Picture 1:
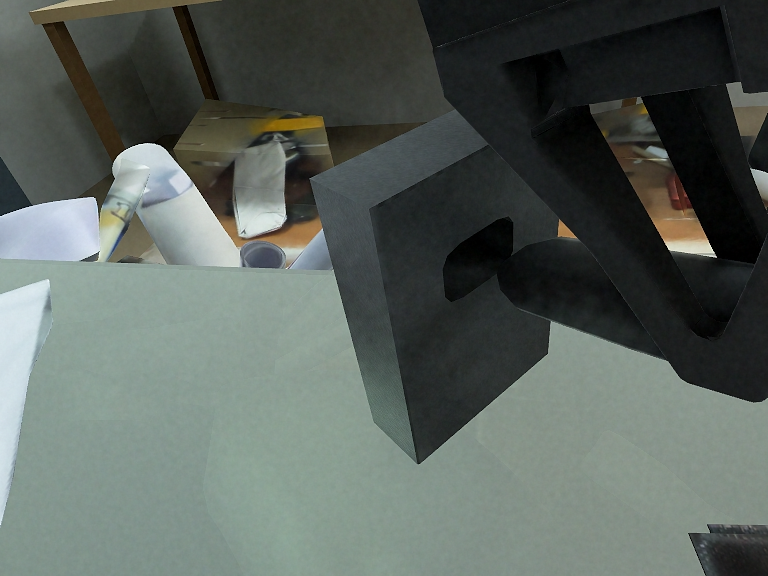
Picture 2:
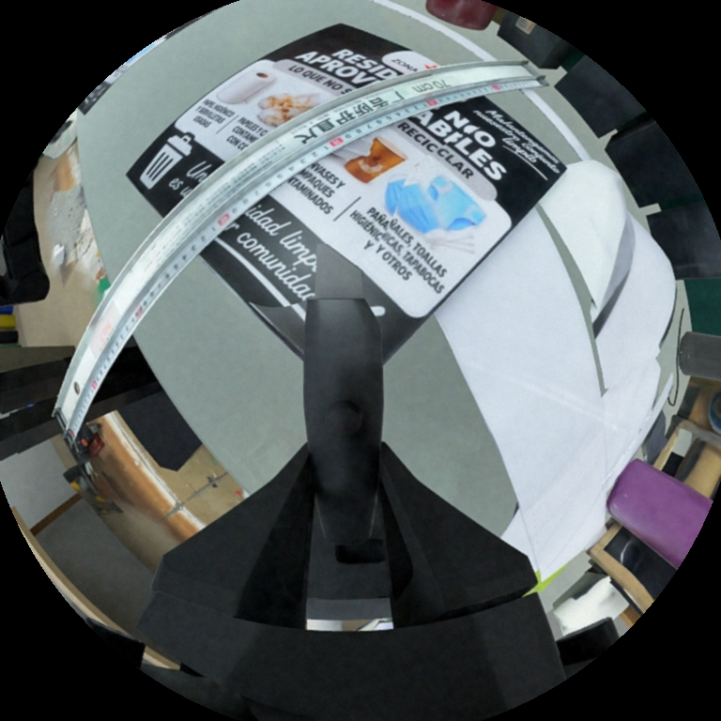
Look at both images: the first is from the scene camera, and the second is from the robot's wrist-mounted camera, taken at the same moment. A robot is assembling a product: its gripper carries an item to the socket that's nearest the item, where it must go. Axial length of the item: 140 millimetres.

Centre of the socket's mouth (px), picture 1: (480, 259)
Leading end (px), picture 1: (518, 267)
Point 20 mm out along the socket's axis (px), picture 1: (536, 287)
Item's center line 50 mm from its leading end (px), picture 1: (701, 311)
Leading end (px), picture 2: (347, 537)
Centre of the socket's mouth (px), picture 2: (361, 550)
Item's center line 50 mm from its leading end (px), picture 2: (345, 480)
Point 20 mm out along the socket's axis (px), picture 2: (361, 527)
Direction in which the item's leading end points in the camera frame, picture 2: [-0.02, 0.93, 0.36]
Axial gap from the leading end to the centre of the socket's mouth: 0.0080 m
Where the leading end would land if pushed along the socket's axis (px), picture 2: (347, 546)
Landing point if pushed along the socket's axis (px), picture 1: (497, 257)

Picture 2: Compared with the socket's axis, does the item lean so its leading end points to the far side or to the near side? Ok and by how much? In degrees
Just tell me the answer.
Far side, 13.5°

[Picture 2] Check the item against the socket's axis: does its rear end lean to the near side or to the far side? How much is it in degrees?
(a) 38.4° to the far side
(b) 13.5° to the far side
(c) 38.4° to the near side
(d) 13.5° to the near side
d

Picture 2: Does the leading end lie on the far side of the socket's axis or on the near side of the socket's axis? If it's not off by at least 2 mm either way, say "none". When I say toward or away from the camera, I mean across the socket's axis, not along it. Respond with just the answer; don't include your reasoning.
Far side

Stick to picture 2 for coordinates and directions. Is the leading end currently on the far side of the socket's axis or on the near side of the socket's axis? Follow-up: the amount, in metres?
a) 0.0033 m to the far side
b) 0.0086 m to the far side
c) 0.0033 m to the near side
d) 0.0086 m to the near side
a
